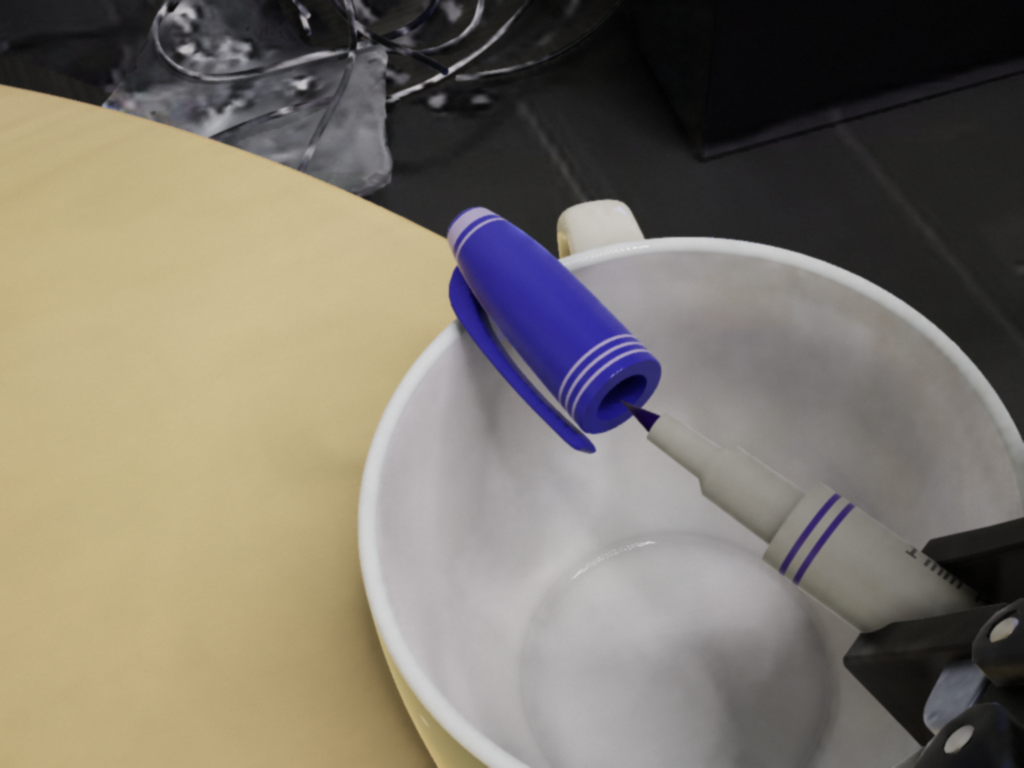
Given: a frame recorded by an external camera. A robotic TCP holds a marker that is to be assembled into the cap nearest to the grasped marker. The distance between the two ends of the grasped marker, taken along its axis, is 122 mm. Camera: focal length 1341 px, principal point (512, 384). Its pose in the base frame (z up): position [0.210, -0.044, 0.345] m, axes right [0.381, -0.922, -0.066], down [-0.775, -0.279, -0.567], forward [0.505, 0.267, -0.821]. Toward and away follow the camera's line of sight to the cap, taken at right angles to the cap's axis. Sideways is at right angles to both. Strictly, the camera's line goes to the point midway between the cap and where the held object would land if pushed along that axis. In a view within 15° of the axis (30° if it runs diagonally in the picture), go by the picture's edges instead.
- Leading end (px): (619, 399)
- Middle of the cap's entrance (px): (621, 397)
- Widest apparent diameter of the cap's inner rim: 62 px
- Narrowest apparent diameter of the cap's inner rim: 26 px
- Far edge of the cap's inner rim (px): (630, 407)
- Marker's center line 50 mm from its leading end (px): (871, 578)
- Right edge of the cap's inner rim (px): (645, 376)
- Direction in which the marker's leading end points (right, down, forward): [-0.76, -0.56, 0.33]
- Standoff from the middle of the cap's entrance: 4.3 mm
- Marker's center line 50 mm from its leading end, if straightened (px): (820, 621)
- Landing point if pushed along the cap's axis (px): (603, 382)
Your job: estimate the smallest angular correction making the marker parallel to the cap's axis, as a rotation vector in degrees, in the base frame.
[-4, 3, -15]
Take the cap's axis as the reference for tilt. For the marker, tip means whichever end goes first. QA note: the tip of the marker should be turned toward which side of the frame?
Right
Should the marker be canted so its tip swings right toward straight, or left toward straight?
Right
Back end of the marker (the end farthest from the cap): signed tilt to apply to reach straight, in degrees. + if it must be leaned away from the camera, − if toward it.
-10.0°
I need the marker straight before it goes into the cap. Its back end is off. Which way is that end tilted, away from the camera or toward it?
Away from the camera.
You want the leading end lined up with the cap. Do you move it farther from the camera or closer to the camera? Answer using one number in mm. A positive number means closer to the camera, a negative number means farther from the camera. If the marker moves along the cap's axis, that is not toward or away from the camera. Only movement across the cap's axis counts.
-9.5
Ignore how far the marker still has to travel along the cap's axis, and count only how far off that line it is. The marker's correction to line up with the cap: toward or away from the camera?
Away
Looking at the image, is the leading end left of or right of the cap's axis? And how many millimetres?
Left, 0.5 mm
